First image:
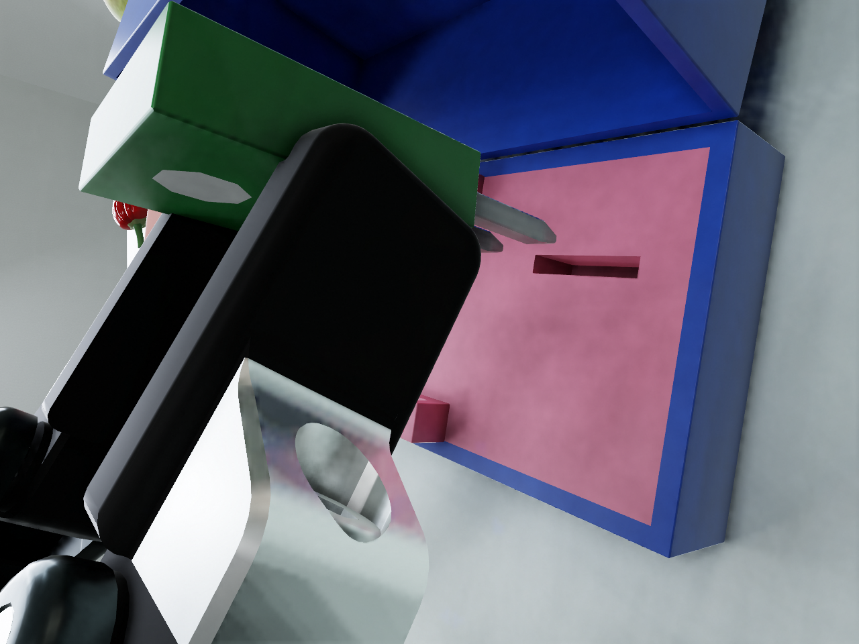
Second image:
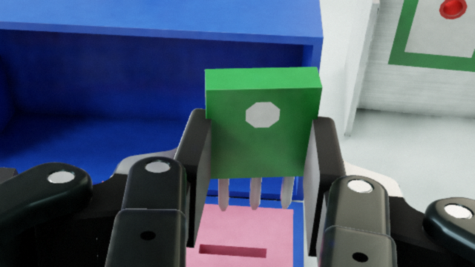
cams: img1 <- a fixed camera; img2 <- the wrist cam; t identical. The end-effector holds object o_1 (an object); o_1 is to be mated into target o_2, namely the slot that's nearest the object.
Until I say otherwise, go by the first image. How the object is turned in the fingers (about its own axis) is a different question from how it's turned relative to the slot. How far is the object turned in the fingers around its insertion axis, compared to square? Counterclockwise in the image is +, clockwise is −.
9°

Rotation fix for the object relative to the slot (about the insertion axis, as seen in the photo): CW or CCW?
CW

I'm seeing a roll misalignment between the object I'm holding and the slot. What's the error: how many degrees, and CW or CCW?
8° CCW

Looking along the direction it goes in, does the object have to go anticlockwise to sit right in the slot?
No

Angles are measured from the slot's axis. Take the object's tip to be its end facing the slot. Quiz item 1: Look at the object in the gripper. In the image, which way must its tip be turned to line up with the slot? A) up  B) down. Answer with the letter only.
A

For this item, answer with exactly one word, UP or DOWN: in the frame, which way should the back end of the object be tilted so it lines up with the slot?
DOWN

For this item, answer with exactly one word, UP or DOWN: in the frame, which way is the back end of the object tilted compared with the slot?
UP

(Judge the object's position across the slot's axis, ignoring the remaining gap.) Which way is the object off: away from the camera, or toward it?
toward

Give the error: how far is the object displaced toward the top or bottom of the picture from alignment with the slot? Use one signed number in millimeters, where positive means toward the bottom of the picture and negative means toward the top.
+0.9 mm

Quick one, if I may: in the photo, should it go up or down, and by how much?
Up, 0.9 mm
